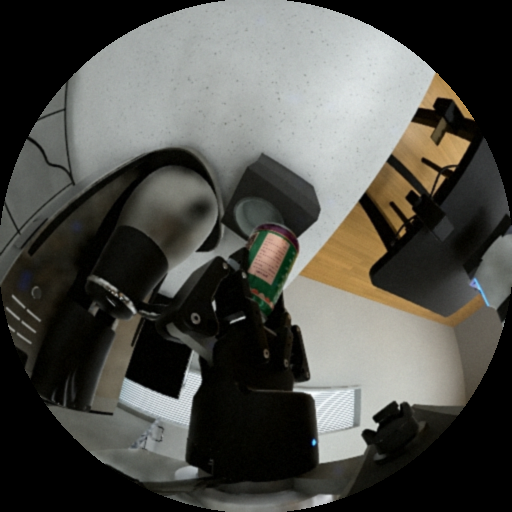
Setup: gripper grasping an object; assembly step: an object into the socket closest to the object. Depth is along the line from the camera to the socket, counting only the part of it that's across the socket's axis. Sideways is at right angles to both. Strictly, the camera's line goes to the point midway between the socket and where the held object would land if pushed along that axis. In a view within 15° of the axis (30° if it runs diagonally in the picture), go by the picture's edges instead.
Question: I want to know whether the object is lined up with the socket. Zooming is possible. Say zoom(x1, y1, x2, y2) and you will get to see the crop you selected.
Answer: zoom(190, 170, 350, 330)
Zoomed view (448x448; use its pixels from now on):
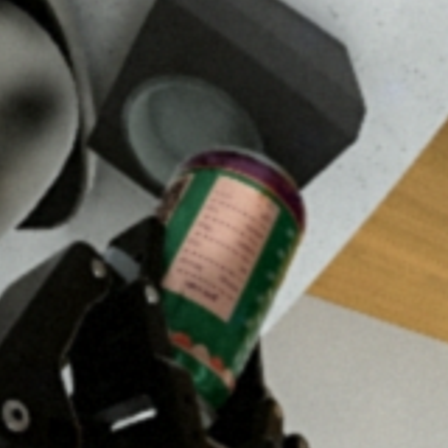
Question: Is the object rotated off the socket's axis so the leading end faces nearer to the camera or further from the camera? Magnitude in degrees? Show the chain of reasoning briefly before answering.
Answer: Leading end at x=244, y=193
50 mm back along its center line: x=195, y=290
If it were straight, that would be at x=194, y=279
The difference has a component of 9.9 px further from the camera
At about 1.59 px/mm, that's 9.9 / 1.59 = 6.2 mm
Its tail end leans asin(6.2 / 50) = 7° that way, so its leading end points nearer to the camera
=> nearer, 7°
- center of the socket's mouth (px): x=189, y=145
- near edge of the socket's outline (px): x=217, y=96
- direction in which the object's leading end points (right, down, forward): [0.42, -0.75, 0.51]
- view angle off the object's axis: 52°
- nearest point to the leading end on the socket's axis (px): x=179, y=158
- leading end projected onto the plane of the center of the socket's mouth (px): x=252, y=178
